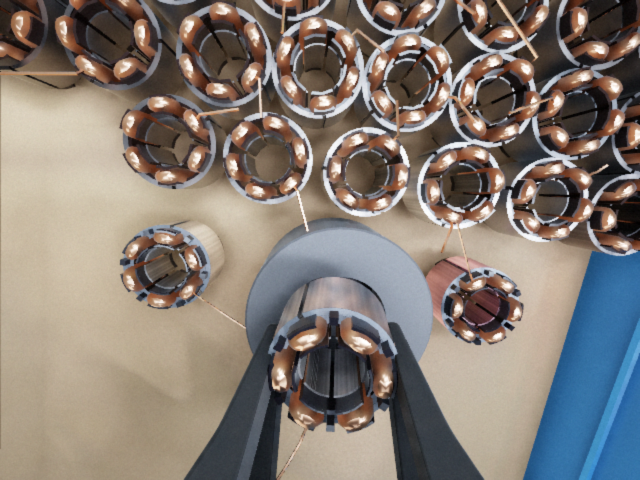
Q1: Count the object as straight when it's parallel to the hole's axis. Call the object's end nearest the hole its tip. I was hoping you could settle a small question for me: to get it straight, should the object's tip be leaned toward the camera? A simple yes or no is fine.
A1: No
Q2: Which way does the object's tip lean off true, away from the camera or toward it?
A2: Toward
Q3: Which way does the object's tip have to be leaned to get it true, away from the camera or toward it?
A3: Away
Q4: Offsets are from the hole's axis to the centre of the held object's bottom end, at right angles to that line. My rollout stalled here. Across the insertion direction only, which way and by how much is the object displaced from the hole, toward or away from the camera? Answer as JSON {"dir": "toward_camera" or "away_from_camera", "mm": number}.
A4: {"dir": "toward_camera", "mm": 7.2}
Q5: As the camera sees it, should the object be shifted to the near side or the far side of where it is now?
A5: the far side
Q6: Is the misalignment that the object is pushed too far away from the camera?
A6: No
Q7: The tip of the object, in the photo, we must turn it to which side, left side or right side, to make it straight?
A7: left
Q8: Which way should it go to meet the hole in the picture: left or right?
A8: Right
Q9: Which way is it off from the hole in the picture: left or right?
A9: Left
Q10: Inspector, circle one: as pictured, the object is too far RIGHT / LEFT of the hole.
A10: Left
